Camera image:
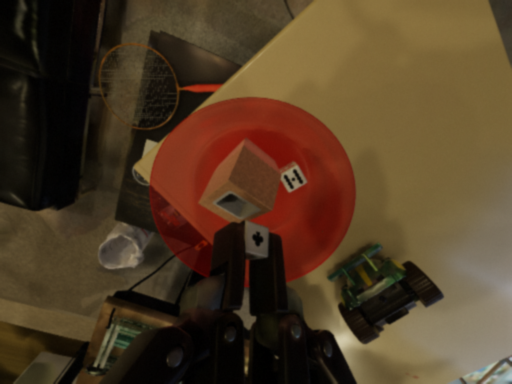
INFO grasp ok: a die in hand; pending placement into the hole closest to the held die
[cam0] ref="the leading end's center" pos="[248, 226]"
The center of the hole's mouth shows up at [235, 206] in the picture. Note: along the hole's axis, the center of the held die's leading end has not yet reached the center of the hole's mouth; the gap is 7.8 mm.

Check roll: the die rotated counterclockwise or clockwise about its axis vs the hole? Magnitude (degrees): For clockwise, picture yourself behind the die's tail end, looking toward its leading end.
Clockwise, 6.2 degrees
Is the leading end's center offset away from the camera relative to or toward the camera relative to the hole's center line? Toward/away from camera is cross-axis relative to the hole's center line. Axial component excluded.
Away
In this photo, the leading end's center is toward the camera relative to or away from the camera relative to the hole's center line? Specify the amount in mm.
Away, 2.3 mm
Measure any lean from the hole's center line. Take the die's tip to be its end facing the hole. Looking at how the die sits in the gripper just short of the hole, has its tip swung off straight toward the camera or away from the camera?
Its tip has swung 7.5° toward the camera.
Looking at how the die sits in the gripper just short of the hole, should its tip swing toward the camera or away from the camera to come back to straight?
Its tip should swing 7.5° away from the camera.
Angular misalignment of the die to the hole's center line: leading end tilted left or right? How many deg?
Left, 12.2 degrees
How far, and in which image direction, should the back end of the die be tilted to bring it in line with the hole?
12.2° to the left
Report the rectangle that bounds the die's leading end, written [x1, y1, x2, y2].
[227, 218, 269, 232]
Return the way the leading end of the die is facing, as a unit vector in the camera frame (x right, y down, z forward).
[0.07, -0.89, 0.45]
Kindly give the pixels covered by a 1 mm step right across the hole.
1.8
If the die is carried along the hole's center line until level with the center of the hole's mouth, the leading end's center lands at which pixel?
[252, 214]
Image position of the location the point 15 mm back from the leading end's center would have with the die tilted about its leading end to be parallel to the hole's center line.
[240, 252]
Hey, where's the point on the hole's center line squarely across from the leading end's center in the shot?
[231, 218]
